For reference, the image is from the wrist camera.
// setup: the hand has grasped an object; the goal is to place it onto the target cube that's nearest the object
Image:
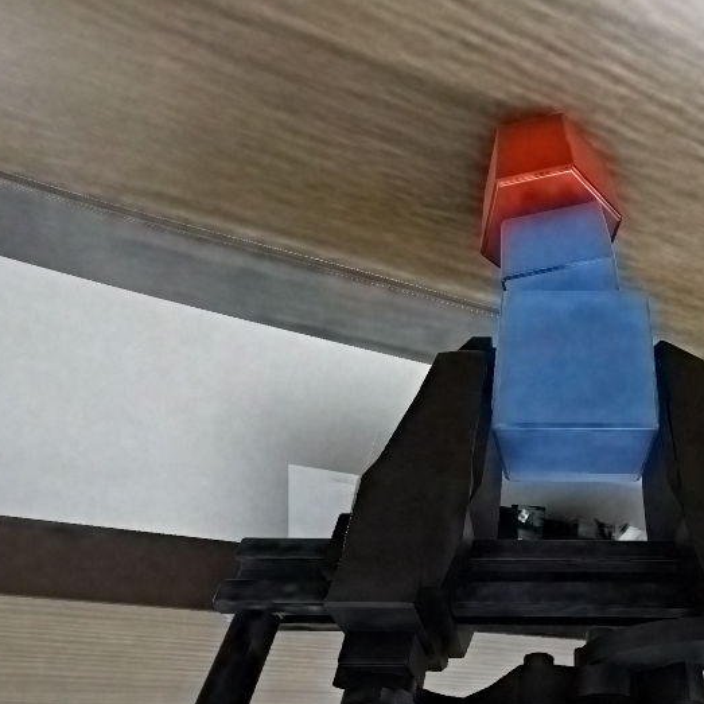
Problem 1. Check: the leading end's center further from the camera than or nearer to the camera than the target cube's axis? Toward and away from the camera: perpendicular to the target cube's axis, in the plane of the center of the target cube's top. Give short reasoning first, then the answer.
Leading end at (573, 331), target cube at (567, 315)
Gap along the axis ≈ 16.2 mm
Pushed straight on, it lands at (567, 288)
Its miss has a component of 26.5 px nearer to the camera
Scale that way ≈ 3.24 px/mm
Offset = 26.5 / 3.24 = 8.2 mm
=> Nearer
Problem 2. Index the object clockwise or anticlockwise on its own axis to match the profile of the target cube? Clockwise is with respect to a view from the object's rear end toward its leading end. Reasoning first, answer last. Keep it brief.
Across its leading end, its midline runs from (506, 330) to (640, 331)
Matched to the target cube, that would run from (508, 337) to (640, 325)
So it's rolled about 10° clockwise
=> Anticlockwise
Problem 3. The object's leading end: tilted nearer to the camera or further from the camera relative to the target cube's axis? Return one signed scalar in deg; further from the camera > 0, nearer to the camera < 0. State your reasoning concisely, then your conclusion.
If it were straight, the object would be seen about 40° from end-on
It's seen about 57° from end-on
Its rear end leans 57 - 40 = 17° further from the camera, so its leading end points nearer to the camera
=> -17
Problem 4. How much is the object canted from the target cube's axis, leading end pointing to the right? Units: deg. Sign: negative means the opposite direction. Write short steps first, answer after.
Leading end at (573, 331)
20 mm back along its center line: (573, 414)
If it were straight, that would be at (582, 397)
The difference has a component of 10.7 px to the left
At about 5.07 px/mm, that's 10.7 / 5.07 = 2.1 mm
Its rear end leans asin(2.1 / 20) = 6° that way, so its leading end points to the right
=> 6
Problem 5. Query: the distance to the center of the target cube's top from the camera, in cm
13.6 cm
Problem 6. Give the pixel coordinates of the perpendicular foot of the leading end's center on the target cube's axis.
(572, 358)
